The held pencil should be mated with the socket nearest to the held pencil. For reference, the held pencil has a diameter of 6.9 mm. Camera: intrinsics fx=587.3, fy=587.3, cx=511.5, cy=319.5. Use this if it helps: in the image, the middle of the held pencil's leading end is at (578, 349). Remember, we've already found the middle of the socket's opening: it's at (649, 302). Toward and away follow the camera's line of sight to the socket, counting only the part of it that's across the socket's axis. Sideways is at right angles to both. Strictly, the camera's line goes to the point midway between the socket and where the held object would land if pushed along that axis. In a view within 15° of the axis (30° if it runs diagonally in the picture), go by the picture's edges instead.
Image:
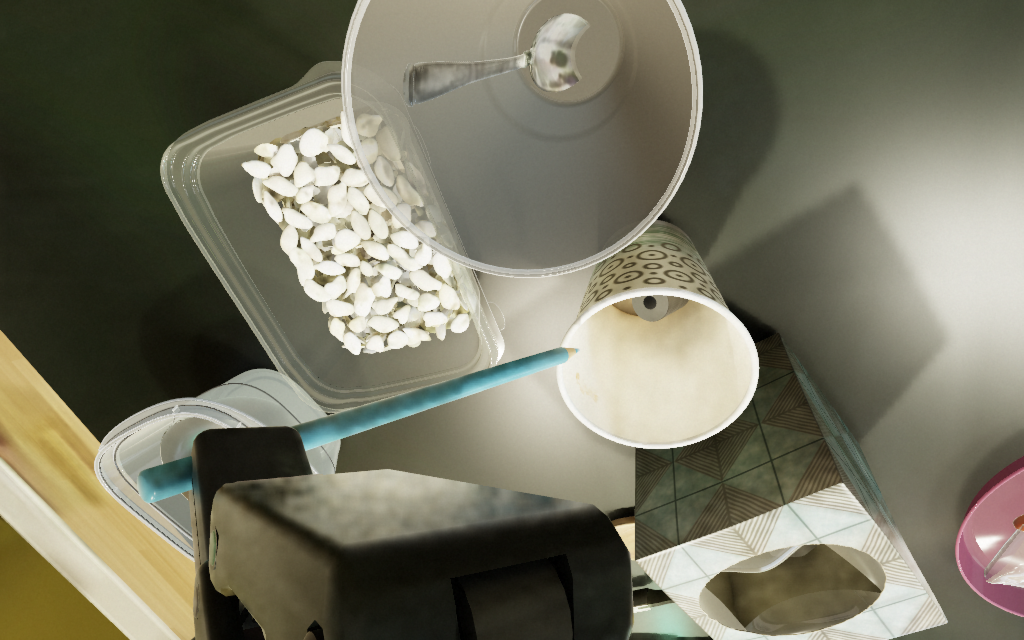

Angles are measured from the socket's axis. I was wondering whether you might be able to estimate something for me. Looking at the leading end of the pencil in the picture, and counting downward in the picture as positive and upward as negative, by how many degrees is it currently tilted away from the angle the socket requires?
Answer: +5°
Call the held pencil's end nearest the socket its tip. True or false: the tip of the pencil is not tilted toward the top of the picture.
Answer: True
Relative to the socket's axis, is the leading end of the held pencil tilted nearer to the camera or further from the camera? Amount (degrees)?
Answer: 4 degrees further
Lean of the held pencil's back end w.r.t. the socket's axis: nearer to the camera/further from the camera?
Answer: Nearer
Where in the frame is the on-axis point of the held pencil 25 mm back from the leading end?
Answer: (547, 359)
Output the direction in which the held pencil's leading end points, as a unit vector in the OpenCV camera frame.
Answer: [0.59, -0.12, 0.80]
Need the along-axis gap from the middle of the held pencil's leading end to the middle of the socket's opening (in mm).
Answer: 78
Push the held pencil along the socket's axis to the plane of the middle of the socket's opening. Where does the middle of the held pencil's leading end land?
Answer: (653, 311)
